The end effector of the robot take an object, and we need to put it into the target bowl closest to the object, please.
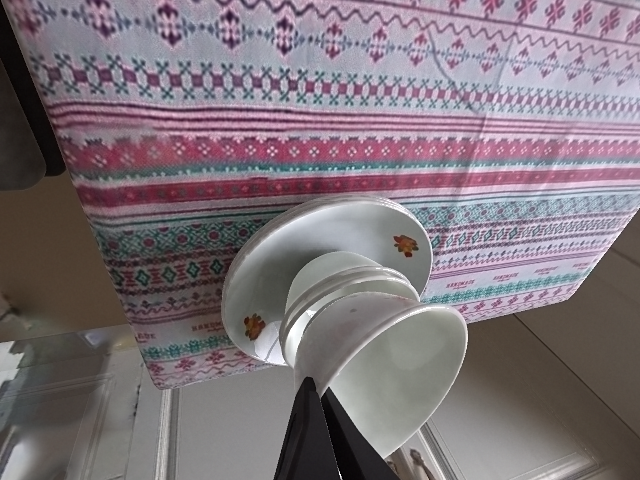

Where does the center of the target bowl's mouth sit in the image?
[354, 332]
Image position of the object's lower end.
[337, 331]
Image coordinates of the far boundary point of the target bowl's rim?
[367, 364]
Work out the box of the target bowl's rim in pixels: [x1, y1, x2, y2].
[286, 280, 417, 375]
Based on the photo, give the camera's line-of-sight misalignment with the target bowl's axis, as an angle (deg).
58
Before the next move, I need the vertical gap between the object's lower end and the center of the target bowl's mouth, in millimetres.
11.3
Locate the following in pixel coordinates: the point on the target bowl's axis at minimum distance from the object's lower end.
[360, 345]
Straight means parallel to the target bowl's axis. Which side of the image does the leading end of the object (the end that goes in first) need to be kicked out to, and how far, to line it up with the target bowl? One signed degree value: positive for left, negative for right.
-15°
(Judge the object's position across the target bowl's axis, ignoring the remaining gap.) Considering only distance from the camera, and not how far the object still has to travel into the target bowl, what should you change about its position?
Move it farther from the camera
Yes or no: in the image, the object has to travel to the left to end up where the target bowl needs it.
No
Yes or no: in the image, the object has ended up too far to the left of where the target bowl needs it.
Yes
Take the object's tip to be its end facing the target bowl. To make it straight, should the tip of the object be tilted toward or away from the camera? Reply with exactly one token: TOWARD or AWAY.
TOWARD
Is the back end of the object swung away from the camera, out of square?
No
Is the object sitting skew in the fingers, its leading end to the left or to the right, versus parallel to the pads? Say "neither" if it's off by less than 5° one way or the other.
Left
